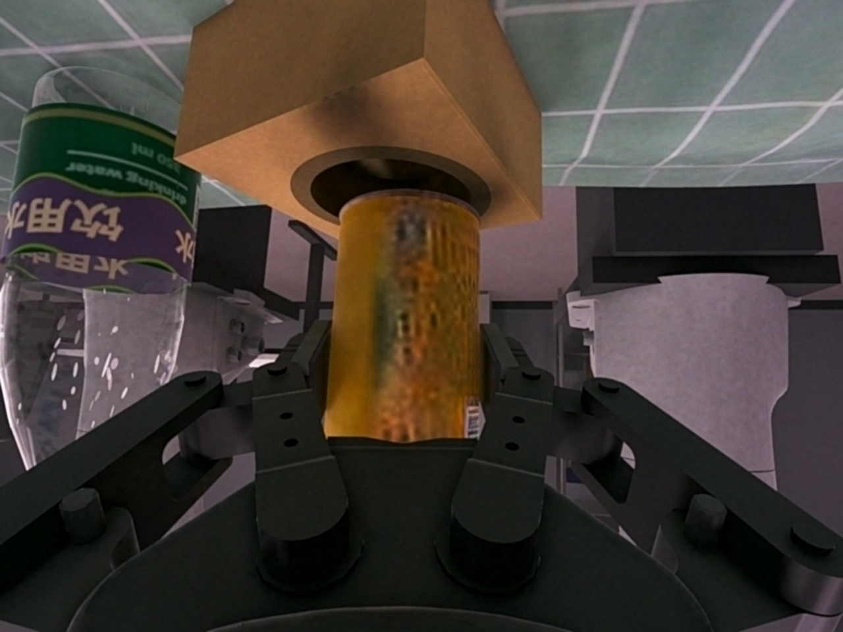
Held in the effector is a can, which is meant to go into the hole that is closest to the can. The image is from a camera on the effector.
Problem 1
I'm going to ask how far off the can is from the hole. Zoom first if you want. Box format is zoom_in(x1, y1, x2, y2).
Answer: zoom_in(290, 110, 680, 500)
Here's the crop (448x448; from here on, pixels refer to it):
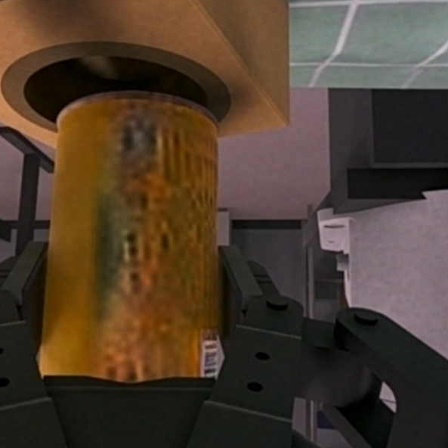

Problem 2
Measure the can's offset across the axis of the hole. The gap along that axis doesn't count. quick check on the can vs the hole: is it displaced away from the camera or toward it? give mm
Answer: away from the camera, 9.0 mm

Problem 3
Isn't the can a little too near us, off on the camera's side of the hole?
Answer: No

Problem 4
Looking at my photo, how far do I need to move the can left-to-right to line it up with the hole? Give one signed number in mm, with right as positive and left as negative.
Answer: -6.8 mm

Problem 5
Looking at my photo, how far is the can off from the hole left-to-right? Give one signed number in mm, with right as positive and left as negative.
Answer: +6.8 mm
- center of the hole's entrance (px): [117, 104]
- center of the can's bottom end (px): [138, 127]
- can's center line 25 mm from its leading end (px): [135, 205]
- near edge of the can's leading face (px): [142, 90]
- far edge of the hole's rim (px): [117, 138]
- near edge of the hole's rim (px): [117, 56]
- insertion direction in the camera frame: [0.04, -0.98, 0.18]
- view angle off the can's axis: 68°
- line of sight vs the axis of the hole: 65°
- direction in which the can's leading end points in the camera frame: [0.03, -0.98, 0.18]
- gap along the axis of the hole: 2.9 mm
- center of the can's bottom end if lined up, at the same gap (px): [116, 113]
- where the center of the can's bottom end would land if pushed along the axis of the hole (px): [138, 118]
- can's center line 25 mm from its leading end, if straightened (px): [134, 205]
